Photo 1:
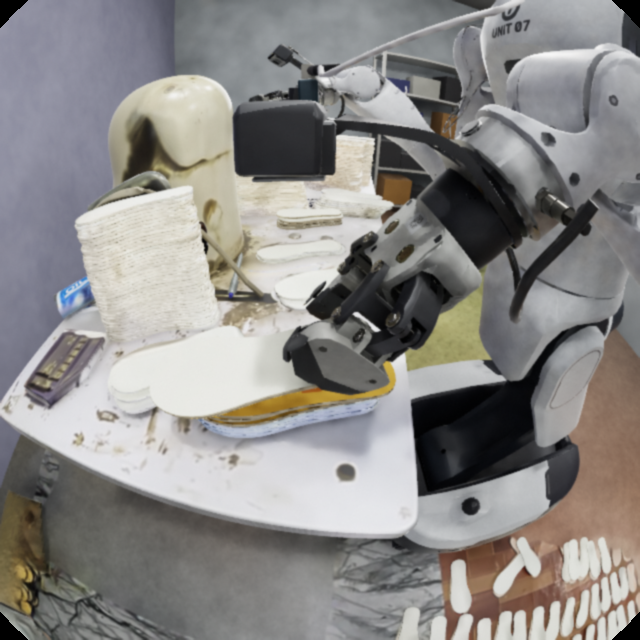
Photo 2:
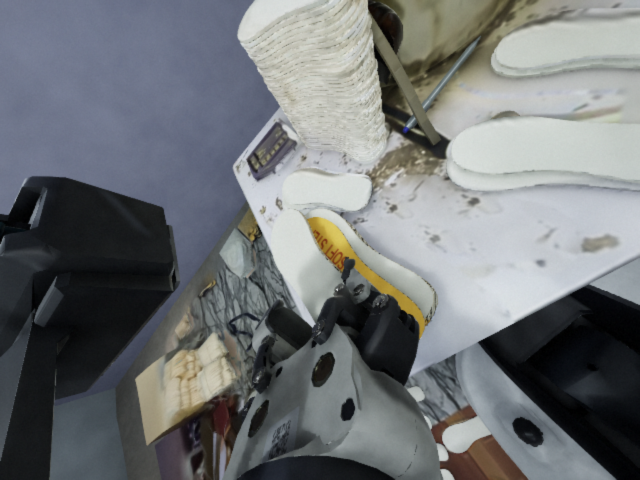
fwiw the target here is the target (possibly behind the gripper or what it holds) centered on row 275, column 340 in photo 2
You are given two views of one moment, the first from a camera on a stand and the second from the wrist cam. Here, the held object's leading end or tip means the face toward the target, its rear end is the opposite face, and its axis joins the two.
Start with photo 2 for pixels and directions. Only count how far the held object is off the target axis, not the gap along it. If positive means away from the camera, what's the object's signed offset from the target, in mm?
+31 mm
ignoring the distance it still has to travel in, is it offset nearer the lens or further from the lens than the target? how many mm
further from the lens, 31 mm
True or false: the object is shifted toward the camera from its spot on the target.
False
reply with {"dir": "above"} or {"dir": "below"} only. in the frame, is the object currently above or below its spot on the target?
{"dir": "above"}
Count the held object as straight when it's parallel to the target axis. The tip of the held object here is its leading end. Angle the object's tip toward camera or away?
away
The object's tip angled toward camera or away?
toward
